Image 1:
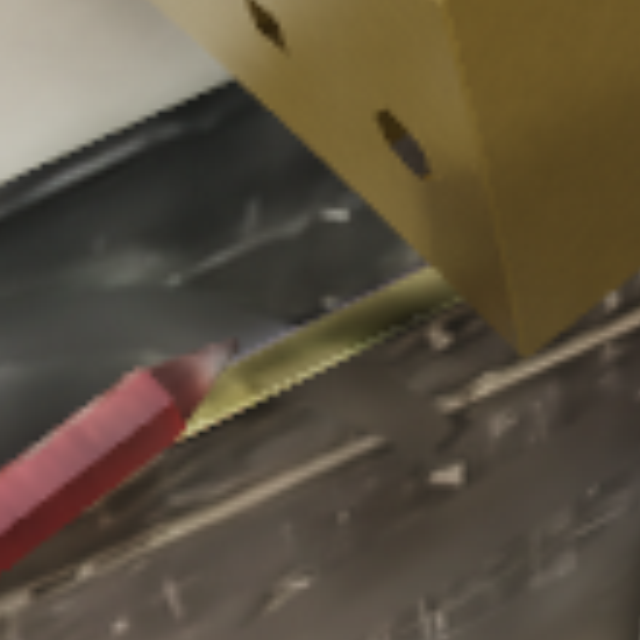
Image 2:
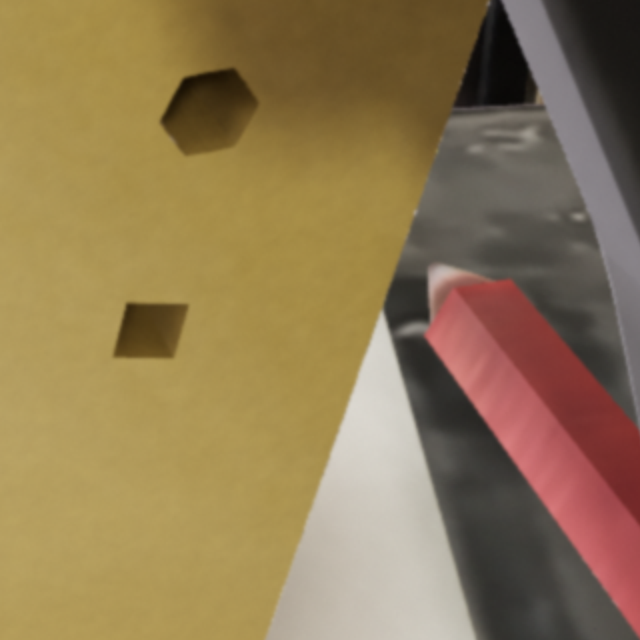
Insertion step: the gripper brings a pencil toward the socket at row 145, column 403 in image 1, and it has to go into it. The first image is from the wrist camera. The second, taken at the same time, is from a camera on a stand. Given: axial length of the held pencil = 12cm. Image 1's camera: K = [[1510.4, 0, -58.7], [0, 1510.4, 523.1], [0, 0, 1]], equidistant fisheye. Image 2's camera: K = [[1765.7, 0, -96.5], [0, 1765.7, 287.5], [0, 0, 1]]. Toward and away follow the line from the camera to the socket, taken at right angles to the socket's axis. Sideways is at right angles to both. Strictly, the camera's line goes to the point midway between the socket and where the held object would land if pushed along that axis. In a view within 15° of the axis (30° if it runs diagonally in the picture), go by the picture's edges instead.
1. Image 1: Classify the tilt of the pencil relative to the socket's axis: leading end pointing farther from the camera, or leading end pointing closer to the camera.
Farther
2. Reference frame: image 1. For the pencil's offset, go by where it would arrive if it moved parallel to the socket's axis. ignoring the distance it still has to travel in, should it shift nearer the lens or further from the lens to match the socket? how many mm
nearer the lens, 9.6 mm
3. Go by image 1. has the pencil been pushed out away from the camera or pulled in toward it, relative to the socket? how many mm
pushed out away from the camera, 9.6 mm
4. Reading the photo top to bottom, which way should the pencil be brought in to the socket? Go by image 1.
Toward the top
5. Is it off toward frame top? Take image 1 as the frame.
No
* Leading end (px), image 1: (240, 339)
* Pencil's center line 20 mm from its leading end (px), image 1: (81, 460)
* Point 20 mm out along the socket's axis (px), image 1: (238, 267)
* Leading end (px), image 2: (433, 266)
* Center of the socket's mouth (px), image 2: (209, 112)
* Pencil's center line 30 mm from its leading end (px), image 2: (597, 477)
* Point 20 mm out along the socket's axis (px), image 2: (293, 231)
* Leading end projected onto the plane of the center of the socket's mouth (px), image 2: (322, 128)
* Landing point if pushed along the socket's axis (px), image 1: (418, 206)
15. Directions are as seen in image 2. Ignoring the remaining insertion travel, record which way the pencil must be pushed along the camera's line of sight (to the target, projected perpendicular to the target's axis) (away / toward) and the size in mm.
Toward, 8.7 mm
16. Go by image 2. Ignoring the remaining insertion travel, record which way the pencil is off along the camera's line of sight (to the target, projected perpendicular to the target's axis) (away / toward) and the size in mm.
Away, 8.7 mm
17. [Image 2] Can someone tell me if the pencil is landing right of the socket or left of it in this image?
It's landing right of it.
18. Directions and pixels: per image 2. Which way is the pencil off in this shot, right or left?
It's off to the right.
